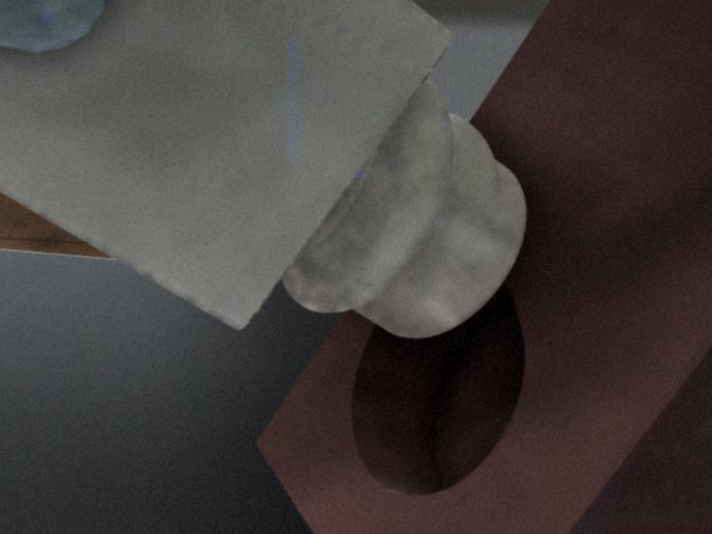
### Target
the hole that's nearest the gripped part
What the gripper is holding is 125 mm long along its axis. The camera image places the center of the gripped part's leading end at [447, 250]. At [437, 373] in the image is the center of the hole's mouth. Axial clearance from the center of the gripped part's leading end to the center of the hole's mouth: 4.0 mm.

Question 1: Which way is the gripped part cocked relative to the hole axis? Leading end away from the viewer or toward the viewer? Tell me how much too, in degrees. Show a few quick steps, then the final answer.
If it were straight, the gripped part would be seen about 52° from end-on
It's seen about 51° from end-on
Its tail end leans 52 - 51 = 1° toward the viewer, so its leading end points away from the viewer
So: away, 1 deg
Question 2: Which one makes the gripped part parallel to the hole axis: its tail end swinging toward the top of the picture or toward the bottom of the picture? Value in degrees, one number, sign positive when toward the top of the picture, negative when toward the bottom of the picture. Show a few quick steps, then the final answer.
Leading end at [447, 250]
30 mm back along its center line: [237, 109]
If it were straight, that would be at [216, 143]
The difference has a component of 40.0 px toward the top of the picture
At about 10.75 px/mm, that's 40.0 / 10.75 = 3.7 mm
Its tail end leans asin(3.7 / 30) = 7° that way, so its leading end points toward the bottom of the picture
So: -7
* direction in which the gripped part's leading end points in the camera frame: [0.77, 0.42, 0.48]
